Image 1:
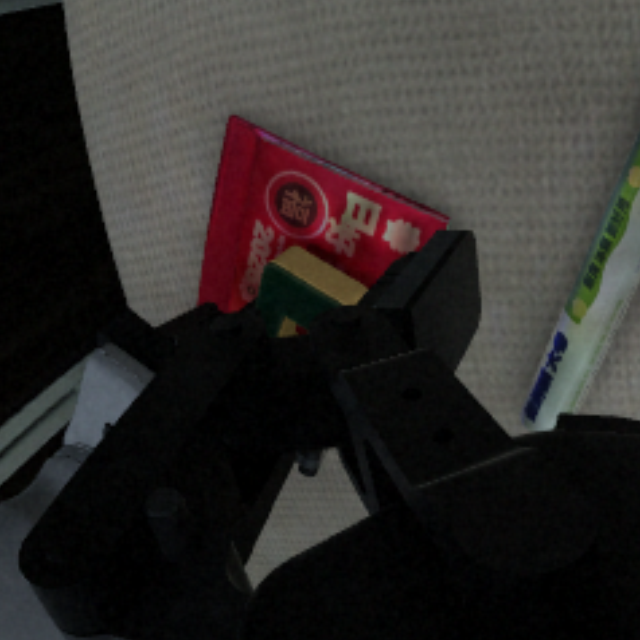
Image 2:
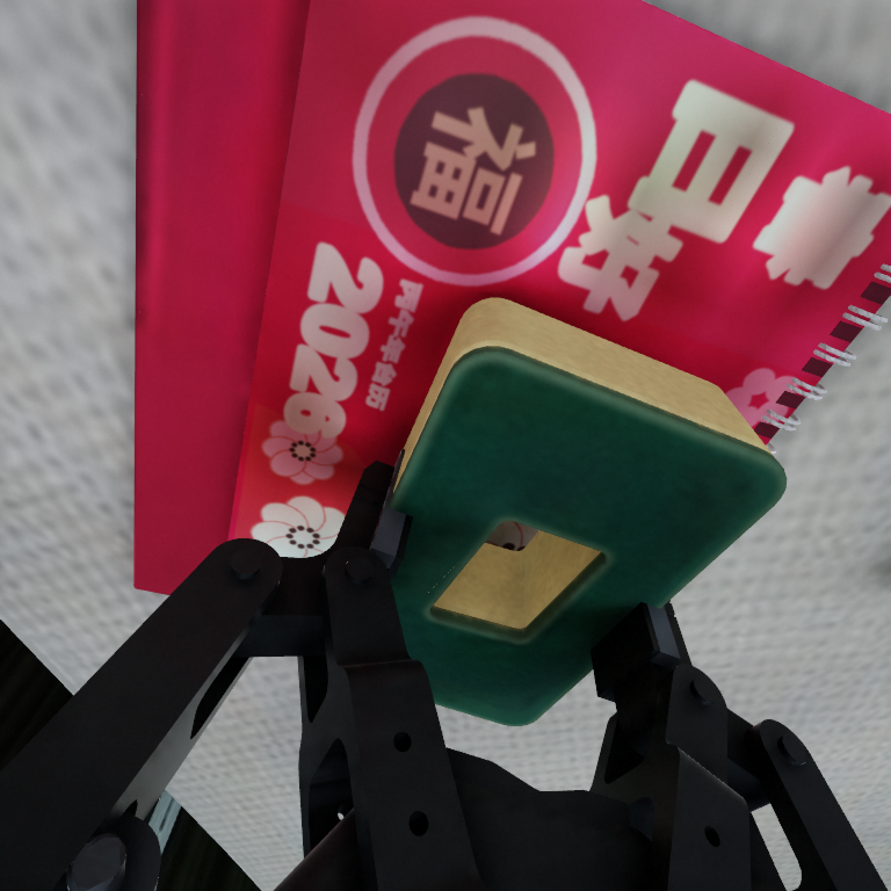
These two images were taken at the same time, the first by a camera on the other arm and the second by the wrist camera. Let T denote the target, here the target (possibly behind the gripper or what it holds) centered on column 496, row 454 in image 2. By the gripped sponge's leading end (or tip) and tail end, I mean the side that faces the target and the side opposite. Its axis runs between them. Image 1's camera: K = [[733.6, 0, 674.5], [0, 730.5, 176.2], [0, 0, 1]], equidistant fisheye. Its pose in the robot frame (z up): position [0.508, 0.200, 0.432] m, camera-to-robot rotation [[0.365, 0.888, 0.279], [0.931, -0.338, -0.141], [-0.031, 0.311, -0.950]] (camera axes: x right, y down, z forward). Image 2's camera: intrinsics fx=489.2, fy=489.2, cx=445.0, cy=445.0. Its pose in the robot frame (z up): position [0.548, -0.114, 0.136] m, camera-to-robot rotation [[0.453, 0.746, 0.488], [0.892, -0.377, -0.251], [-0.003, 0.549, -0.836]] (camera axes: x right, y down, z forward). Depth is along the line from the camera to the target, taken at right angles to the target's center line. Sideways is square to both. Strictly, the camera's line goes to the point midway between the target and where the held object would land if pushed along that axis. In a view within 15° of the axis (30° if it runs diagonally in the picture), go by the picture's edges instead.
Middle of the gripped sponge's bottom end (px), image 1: (314, 324)
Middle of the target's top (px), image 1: (317, 304)
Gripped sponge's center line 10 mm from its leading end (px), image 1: (307, 330)
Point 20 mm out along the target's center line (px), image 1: (305, 317)
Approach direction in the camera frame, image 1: [0.03, -0.31, 0.95]
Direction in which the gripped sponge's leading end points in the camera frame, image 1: [0.13, -0.31, 0.94]
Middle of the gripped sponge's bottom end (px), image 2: (505, 504)
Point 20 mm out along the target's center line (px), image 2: (503, 496)
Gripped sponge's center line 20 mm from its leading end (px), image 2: (505, 554)
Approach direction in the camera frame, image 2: [0.00, -0.55, 0.84]
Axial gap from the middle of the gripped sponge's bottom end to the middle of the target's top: 11 mm
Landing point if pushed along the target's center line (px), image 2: (502, 481)
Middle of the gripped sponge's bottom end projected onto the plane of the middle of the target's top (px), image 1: (321, 316)
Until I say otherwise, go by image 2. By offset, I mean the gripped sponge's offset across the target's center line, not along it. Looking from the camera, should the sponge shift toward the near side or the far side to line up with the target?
Near side
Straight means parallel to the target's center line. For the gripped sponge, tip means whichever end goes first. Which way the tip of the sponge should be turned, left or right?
It should be turned to the left.
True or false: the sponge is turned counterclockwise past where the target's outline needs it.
False
